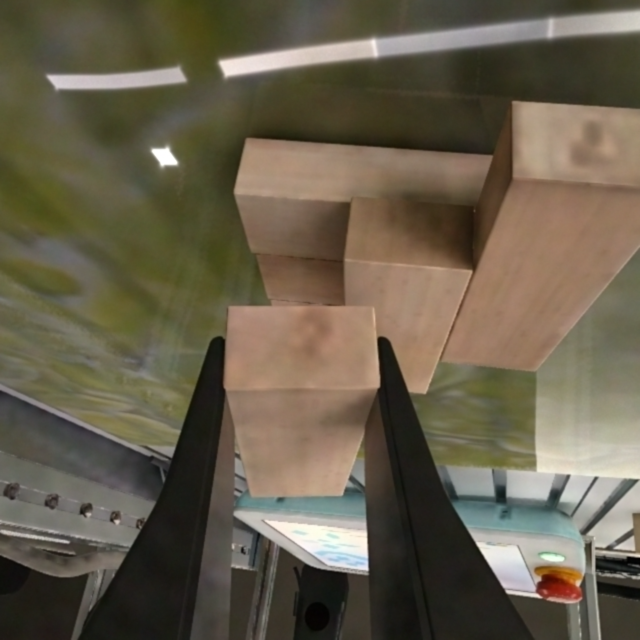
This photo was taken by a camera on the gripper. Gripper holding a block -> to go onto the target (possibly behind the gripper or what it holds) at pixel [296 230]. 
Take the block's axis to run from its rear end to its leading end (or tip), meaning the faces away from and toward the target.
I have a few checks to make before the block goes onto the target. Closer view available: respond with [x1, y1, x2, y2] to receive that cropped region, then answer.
[130, 130, 500, 500]
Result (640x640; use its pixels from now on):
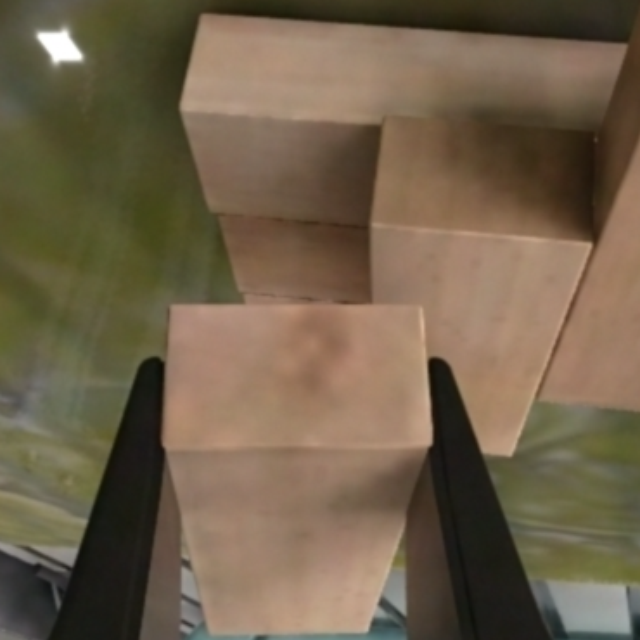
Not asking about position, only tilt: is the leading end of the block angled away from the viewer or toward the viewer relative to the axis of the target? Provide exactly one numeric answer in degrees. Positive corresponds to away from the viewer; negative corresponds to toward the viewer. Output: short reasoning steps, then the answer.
Leading end at (290, 450)
10 mm back along its center line: (291, 527)
If it were straight, that would be at (278, 528)
The difference has a component of 1.7 px toward the viewer
At about 1.88 px/mm, that's 1.7 / 1.88 = 0.9 mm
Its rear end leans asin(0.9 / 10) = 5° that way, so its leading end points away from the viewer
Answer: 5
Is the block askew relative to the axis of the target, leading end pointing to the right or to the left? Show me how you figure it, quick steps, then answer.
Leading end at (290, 450)
10 mm back along its center line: (291, 527)
If it were straight, that would be at (278, 528)
The difference has a component of 12.0 px to the right
At about 8.2 px/mm, that's 12.0 / 8.2 = 1.5 mm
Its rear end leans asin(1.5 / 10) = 9° that way, so its leading end points to the left
Answer: left
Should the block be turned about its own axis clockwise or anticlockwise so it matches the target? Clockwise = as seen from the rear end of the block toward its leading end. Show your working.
Across its leading end, its midline runs from (194, 451) to (385, 449)
Matched to the target, that would run from (195, 454) to (386, 447)
So it's rolled about 4° clockwise
Answer: anticlockwise
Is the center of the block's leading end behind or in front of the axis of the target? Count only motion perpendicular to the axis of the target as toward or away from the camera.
behind
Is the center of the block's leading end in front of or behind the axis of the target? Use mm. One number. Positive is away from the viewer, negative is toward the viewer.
12.0
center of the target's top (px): (287, 173)
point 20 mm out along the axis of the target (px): (263, 313)
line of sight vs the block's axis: 68°
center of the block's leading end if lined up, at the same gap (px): (246, 412)
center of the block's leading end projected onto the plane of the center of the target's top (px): (324, 226)
